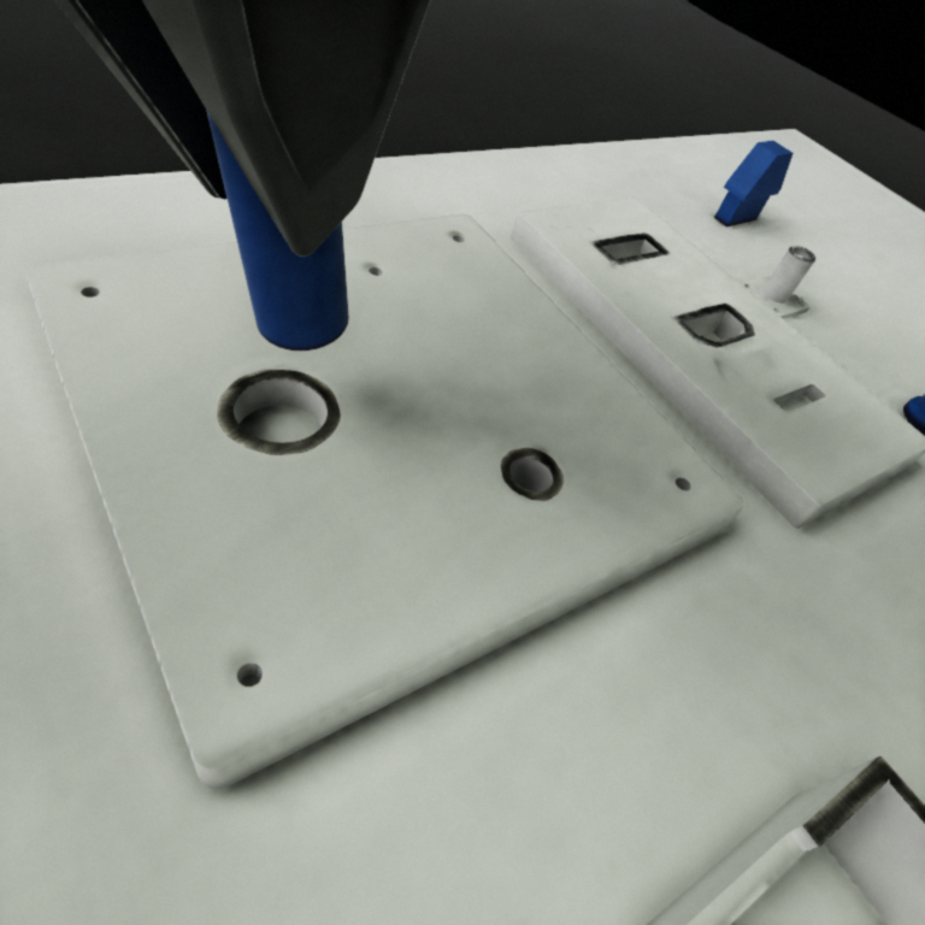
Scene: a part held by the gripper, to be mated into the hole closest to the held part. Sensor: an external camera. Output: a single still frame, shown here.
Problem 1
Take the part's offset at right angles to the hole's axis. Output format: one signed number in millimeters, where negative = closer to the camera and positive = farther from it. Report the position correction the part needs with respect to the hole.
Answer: -3

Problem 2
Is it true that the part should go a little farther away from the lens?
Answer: No

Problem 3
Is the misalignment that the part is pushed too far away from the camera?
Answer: Yes

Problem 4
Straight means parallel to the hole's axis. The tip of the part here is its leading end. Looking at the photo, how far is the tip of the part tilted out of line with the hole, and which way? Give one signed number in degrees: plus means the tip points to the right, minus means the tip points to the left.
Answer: 8°

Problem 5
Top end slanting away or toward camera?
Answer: toward

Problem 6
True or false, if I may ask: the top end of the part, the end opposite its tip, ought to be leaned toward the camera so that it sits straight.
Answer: False

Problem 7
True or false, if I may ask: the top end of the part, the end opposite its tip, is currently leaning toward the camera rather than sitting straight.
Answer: True

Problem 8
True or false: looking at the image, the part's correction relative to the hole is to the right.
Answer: False

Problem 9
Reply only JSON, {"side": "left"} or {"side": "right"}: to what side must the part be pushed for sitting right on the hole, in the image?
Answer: {"side": "left"}
